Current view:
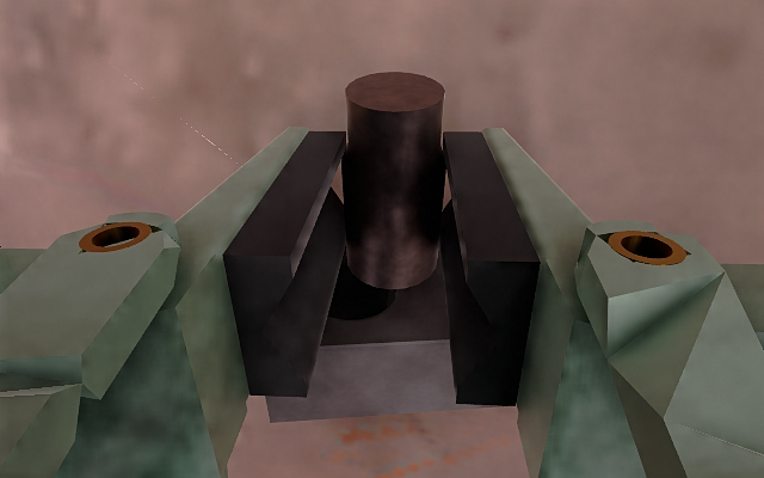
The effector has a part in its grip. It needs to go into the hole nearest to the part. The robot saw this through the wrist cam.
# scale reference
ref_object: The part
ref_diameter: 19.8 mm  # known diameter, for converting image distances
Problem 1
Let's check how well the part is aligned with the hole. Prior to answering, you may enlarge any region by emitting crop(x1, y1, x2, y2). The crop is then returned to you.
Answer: crop(210, 70, 560, 420)
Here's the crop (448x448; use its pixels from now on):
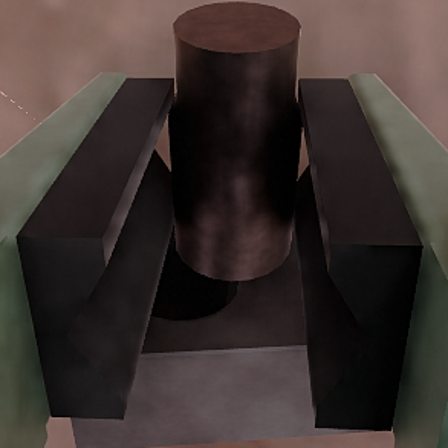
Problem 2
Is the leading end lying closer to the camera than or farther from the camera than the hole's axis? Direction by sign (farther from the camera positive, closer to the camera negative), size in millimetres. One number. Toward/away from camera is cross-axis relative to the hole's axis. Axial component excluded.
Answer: 0
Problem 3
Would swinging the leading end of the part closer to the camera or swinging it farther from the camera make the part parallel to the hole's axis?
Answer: farther
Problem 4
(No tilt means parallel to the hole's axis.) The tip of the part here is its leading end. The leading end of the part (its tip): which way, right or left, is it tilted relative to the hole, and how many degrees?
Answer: Right, 4°
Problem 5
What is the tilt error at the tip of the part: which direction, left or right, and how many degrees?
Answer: Right, 4°
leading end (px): (233, 239)
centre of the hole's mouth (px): (180, 269)
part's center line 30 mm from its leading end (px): (235, 80)
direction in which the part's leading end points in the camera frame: [0.00, 0.77, 0.64]
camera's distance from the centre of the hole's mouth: 11.2 cm
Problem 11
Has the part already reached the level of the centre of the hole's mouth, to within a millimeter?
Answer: no
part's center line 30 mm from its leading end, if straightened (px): (250, 86)
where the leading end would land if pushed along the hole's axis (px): (228, 274)
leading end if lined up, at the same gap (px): (181, 233)
